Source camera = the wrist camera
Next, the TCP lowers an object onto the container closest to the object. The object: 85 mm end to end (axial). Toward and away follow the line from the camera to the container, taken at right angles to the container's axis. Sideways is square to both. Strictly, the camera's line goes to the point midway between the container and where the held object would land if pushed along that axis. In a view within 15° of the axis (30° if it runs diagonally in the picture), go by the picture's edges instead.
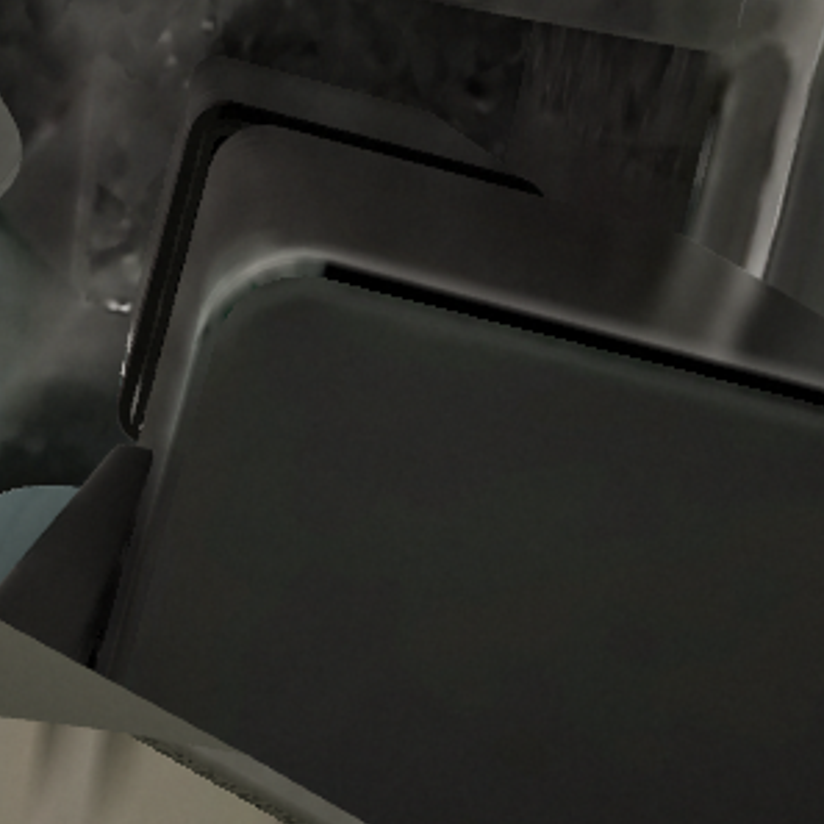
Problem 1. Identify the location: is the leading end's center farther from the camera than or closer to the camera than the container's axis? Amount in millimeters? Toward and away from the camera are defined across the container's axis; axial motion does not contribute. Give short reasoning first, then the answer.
Leading end at (408, 419), container at (335, 327)
Gap along the axis ≈ 64.1 mm
Pushed straight on, it lands at (357, 303)
Its miss has a component of 14.2 px closer to the camera
Scale that way ≈ 5.45 px/mm
Offset = 14.2 / 5.45 = 2.6 mm
Answer: Closer, 2.6 mm
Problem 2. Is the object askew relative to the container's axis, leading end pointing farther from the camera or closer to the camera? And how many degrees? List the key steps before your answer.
If it were straight, the object would be seen about 20° from end-on
It's seen about 19° from end-on
Its rear end leans 20 - 19 = 1° closer to the camera, so its leading end points farther from the camera
Answer: Farther, 1°
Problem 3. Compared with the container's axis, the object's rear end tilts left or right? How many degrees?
Left, 1°
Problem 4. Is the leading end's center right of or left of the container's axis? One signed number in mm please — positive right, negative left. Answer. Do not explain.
5.2
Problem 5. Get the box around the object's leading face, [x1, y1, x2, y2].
[99, 111, 726, 695]
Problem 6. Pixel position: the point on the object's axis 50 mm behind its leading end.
(473, 575)
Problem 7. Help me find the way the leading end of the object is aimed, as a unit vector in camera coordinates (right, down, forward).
[-0.05, -0.21, 0.98]
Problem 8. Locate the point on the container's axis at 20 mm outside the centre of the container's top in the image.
(346, 358)
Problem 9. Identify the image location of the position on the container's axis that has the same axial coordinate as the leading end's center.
(379, 450)
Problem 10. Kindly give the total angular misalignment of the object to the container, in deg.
1°
